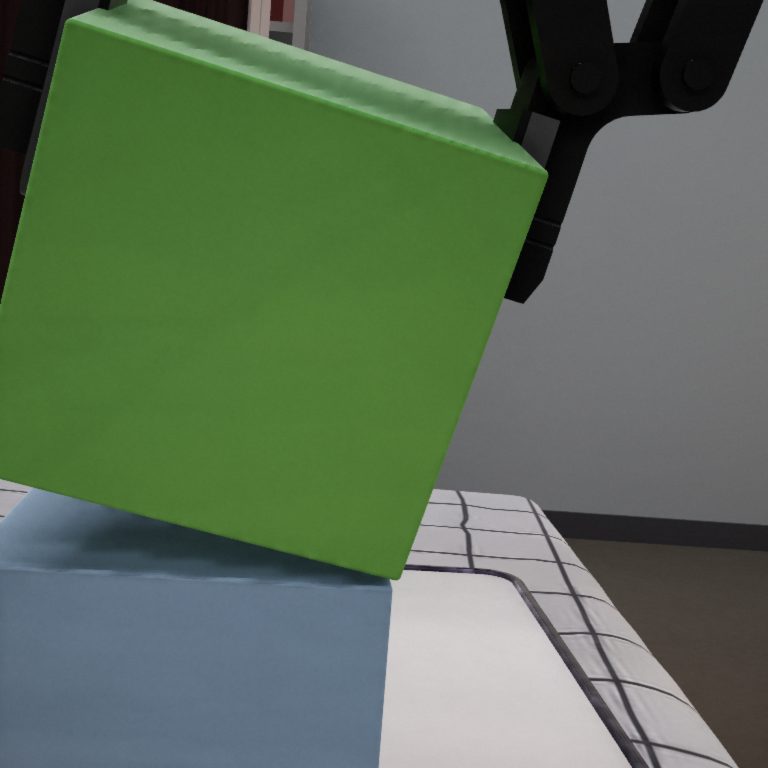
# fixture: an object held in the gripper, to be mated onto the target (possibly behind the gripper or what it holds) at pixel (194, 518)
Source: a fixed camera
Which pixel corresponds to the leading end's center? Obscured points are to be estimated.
[203, 444]
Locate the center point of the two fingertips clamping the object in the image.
[260, 257]
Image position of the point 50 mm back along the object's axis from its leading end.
[279, 189]
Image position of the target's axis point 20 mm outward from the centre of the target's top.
[201, 415]
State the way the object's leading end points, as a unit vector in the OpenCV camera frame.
[-0.31, 0.90, 0.31]
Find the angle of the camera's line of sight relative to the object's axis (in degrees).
67°
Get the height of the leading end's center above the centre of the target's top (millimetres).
15 mm
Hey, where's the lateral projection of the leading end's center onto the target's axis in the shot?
[199, 441]
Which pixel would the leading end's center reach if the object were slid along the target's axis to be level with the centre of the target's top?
[198, 523]
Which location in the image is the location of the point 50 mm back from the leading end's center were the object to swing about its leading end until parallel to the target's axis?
[220, 172]
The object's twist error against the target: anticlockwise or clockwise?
The twist error is anticlockwise.
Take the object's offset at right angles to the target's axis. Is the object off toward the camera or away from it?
toward
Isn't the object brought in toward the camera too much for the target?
Yes
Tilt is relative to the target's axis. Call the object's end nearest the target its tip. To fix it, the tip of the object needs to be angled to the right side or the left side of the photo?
It needs to be angled to the right side.
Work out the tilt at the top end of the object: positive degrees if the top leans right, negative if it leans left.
+12°
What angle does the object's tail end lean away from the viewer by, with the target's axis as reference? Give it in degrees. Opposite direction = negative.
-14
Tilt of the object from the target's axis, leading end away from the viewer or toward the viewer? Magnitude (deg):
Away, 14°
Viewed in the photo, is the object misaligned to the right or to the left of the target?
Right
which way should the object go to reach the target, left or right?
left
